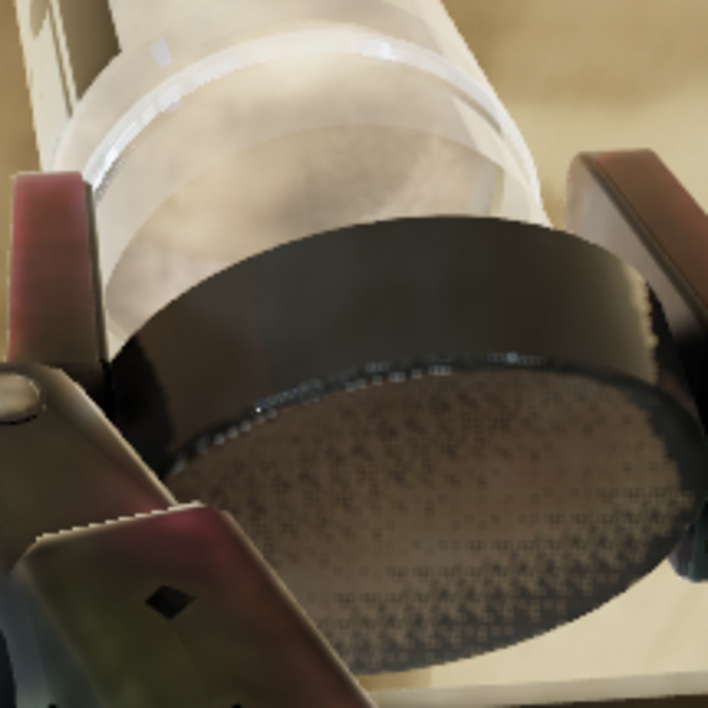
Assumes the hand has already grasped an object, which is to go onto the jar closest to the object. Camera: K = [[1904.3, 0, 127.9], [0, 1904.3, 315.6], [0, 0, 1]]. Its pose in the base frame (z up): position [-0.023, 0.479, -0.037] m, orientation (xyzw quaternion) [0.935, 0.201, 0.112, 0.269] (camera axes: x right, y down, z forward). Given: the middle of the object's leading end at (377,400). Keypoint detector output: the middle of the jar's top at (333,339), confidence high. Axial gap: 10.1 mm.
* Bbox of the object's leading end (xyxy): [89, 211, 667, 548]
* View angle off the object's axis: 57.0°
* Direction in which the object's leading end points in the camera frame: [-0.10, -0.79, 0.60]
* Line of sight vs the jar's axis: 36.1°
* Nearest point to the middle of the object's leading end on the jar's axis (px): (358,412)
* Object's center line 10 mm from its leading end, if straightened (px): (406,481)
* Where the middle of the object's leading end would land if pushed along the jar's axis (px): (351,327)
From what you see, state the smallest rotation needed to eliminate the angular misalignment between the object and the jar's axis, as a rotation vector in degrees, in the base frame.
[-17, -9, 0]
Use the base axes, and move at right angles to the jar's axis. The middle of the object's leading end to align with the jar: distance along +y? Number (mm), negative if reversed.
-1.6
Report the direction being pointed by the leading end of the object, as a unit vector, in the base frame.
[-0.15, 0.30, -0.94]
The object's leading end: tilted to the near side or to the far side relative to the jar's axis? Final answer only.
Near side
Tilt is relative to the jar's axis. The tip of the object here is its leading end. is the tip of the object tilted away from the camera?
no
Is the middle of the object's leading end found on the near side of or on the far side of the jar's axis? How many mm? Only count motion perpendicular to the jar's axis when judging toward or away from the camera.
Near side, 0.5 mm
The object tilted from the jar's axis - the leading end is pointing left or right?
Right
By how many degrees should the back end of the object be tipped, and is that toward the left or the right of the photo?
5.9°, toward the right.
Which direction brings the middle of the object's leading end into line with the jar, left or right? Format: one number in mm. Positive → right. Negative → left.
-1.7
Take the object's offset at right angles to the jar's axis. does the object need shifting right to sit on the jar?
no
